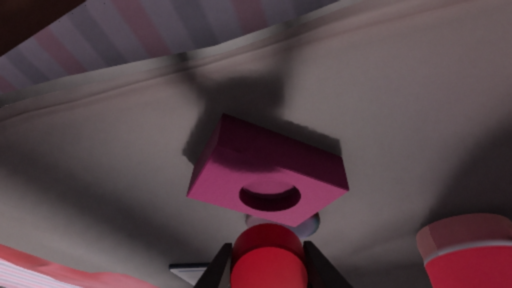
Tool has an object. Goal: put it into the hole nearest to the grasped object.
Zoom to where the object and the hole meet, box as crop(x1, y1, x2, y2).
crop(180, 68, 400, 288)
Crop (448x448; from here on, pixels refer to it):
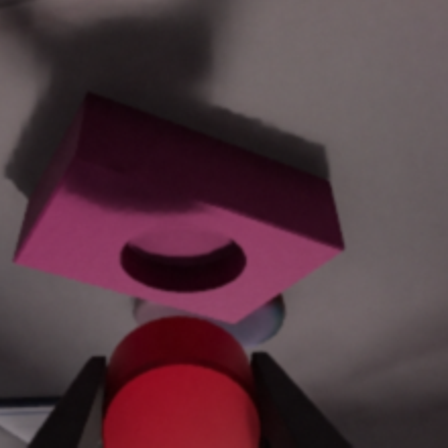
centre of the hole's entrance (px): x=182, y=262
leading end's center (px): x=178, y=381
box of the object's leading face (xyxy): [105, 316, 251, 442]
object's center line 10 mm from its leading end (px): x=180, y=416
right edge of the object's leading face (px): x=252, y=382
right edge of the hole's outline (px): x=246, y=264
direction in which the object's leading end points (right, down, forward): [0.01, -0.24, 0.97]
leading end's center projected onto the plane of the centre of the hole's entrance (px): x=181, y=249
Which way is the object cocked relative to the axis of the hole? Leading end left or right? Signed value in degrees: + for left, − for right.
+2.8
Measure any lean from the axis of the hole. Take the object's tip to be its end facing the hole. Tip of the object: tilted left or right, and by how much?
Left by 2.8°
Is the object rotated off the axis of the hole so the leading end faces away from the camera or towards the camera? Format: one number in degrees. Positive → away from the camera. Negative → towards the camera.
+33.8
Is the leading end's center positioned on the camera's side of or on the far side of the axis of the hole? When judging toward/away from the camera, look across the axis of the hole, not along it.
camera's side
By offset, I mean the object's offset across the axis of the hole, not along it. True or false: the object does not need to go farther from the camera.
False
